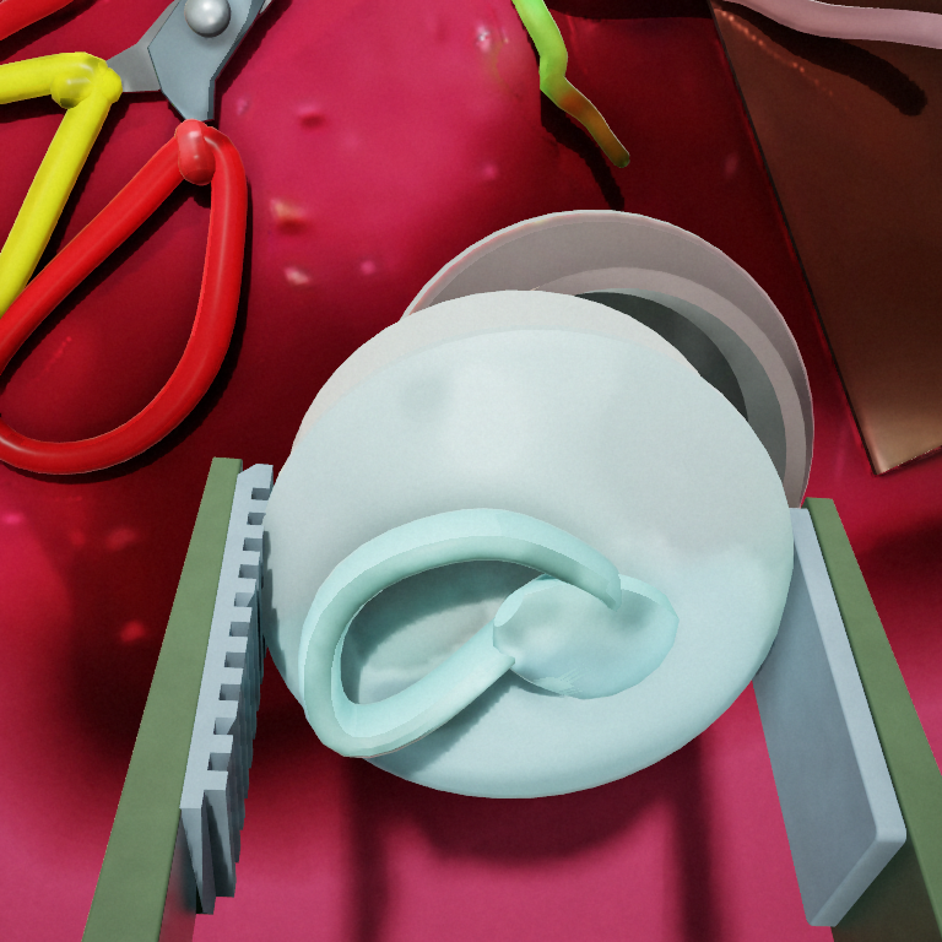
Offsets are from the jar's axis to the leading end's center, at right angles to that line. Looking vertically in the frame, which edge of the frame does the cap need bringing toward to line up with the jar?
The top edge
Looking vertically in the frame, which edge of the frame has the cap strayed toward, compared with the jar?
The bottom edge
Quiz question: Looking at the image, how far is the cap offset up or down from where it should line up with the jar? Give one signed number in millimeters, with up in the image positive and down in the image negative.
-6 mm
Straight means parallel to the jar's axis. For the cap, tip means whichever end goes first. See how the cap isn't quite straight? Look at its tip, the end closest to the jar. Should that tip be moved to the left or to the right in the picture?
Right
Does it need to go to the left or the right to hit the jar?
right
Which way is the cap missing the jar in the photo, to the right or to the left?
It's missing it to the left.
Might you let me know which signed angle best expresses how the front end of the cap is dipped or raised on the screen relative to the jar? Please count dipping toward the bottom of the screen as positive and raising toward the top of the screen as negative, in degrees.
-17.8°
